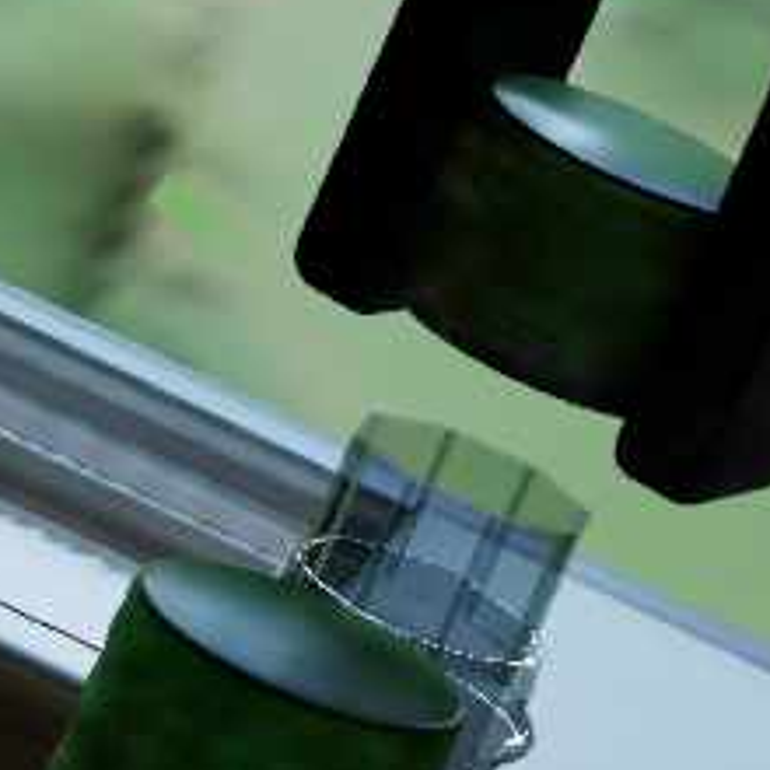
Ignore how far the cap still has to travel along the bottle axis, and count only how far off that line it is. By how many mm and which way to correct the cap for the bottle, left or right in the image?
0.9 mm left
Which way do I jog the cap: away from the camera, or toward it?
toward
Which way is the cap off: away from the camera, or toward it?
away
